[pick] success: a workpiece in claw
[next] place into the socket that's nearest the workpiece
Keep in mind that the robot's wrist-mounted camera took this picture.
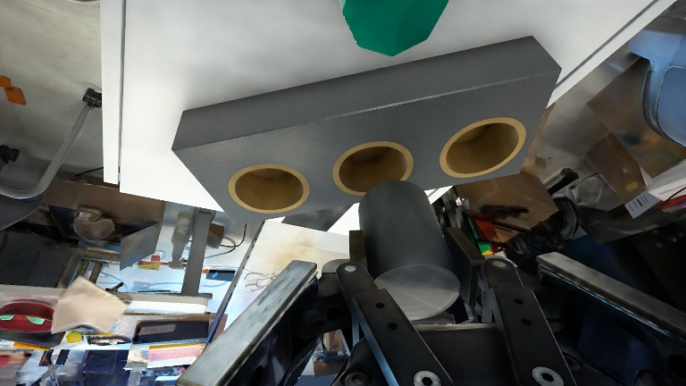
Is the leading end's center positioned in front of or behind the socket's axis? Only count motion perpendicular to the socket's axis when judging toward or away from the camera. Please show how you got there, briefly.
Leading end at x=393, y=208, socket at x=373, y=171
Gap along the axis ≈ 25.5 mm
Pushed straight in, it lands at x=385, y=176
Its miss has a component of 7.7 px away from the viewer
Scale that way ≈ 0.98 px/mm
Offset = 7.7 / 0.98 = 7.9 mm
Answer: behind
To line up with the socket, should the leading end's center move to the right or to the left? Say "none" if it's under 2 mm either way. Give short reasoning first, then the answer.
Leading end at x=393, y=208, socket at x=373, y=171
Gap along the axis ≈ 25.5 mm
Pushed straight in, it lands at x=385, y=176
Its miss has a component of 11.4 px to the right
Scale that way ≈ 1.56 px/mm
Offset = 11.4 / 1.56 = 7.3 mm
Answer: left
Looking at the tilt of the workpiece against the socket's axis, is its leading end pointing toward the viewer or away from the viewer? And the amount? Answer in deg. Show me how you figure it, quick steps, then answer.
If it were straight, the workpiece would be seen about 57° from end-on
It's seen about 41° from end-on
Its tail end leans 57 - 41 = 16° toward the viewer, so its leading end points away from the viewer
Answer: away, 16°
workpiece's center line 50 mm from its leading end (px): x=408, y=274
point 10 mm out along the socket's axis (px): x=375, y=183
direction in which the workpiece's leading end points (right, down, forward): [-0.02, -0.61, 0.80]
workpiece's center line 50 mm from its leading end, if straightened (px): x=412, y=287
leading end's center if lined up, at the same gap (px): x=379, y=203
